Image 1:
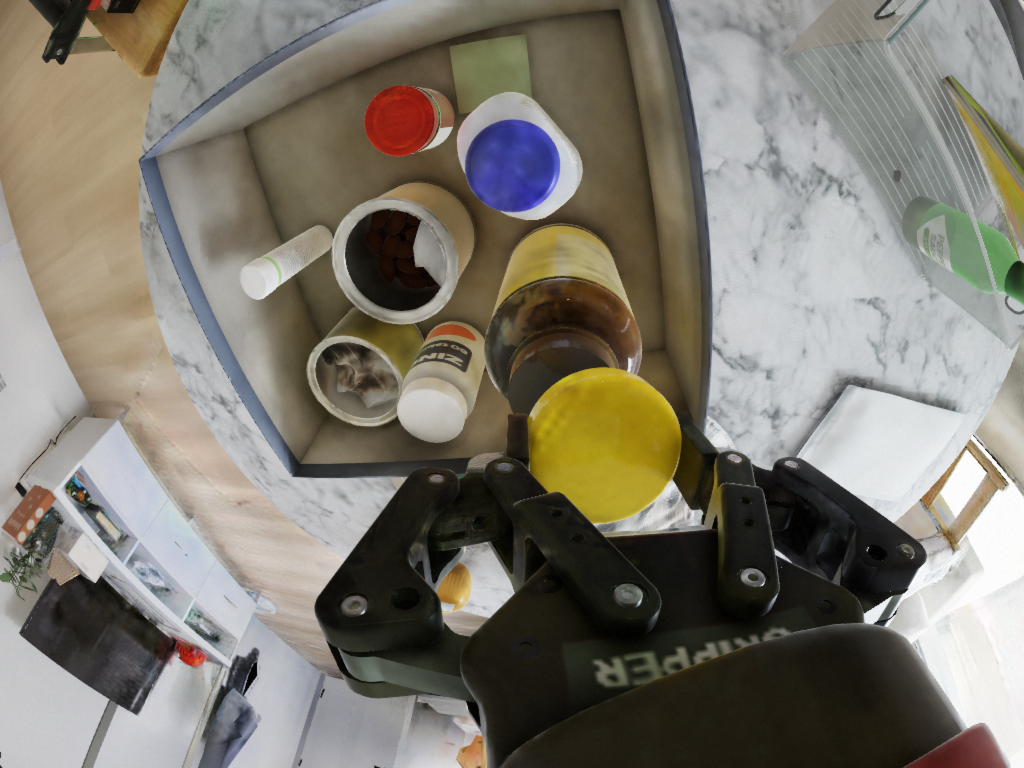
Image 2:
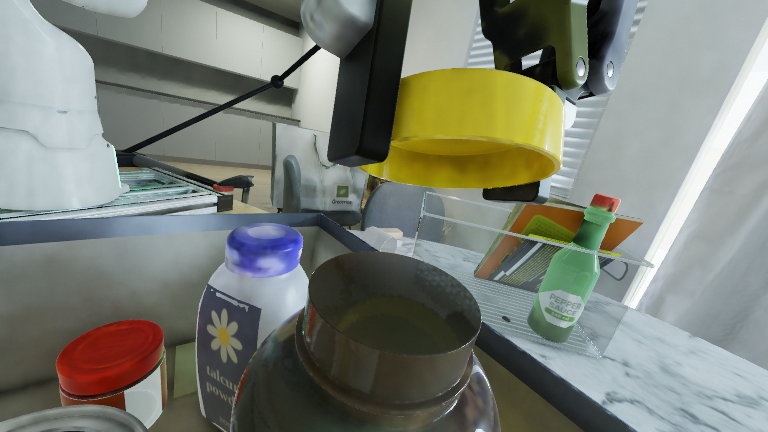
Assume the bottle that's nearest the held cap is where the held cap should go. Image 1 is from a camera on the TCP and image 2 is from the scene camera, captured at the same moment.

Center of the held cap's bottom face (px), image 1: [598, 441]
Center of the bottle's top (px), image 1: [563, 397]
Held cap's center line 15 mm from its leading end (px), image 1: [605, 457]
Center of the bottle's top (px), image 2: [396, 287]
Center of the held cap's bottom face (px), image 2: [449, 171]
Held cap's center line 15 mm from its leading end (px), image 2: [452, 122]
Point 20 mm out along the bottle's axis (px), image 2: [411, 223]
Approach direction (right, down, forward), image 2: [-0.19, 0.94, 0.28]
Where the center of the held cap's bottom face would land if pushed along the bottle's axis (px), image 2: [421, 275]
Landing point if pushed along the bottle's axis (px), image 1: [593, 388]

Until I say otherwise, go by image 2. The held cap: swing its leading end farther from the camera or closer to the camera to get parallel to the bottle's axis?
Farther

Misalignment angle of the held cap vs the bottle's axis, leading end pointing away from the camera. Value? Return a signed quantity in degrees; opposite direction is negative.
-18.6

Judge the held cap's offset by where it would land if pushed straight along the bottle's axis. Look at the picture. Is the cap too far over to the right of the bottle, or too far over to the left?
right

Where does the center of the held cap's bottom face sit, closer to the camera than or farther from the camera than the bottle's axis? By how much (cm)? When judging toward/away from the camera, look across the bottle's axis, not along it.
Farther, 1.23 cm

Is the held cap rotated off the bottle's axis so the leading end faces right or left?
Right

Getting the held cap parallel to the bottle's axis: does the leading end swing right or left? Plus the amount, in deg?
Left, 9.5°

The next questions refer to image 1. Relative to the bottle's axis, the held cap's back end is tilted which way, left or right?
Right
